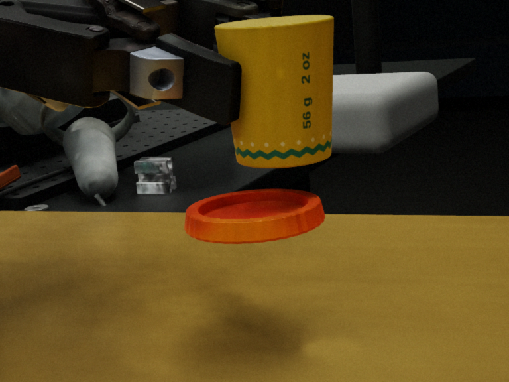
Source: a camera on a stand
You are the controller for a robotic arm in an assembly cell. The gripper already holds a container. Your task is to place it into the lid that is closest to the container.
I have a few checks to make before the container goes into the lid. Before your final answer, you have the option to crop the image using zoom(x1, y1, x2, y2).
zoom(140, 20, 440, 320)
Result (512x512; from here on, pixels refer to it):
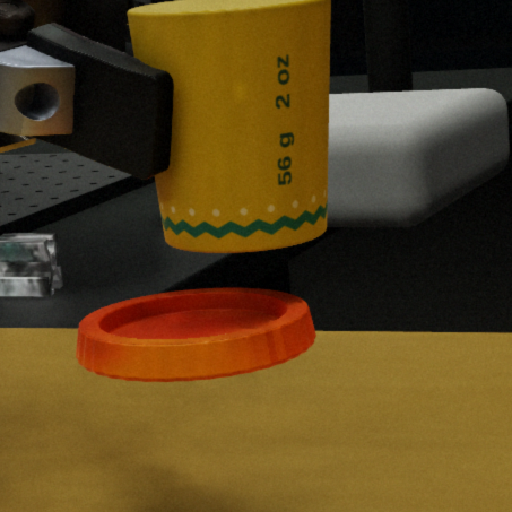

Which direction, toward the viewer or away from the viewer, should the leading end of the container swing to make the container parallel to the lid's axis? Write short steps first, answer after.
If it were straight, the container would be seen about 79° from end-on
It's seen about 78° from end-on
Its back end leans 79 - 78 = 1° toward the viewer, so its leading end points away from the viewer
Answer: toward

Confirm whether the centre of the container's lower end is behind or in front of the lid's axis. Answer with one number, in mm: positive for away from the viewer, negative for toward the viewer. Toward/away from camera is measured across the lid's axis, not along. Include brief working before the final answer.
Leading end at (245, 234), lid at (193, 314)
Gap along the axis ≈ 13.7 mm
Pushed straight in, it lands at (251, 297)
Its miss has a component of 11.8 px away from the viewer
Scale that way ≈ 1.08 px/mm
Offset = 11.8 / 1.08 = 10.9 mm
Answer: 10.9
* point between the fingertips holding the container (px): (242, 105)
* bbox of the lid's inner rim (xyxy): [100, 291, 287, 338]
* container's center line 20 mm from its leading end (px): (238, 141)
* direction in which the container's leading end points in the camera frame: [0.08, 0.97, 0.25]
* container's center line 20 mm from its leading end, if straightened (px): (238, 141)
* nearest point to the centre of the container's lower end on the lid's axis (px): (187, 249)
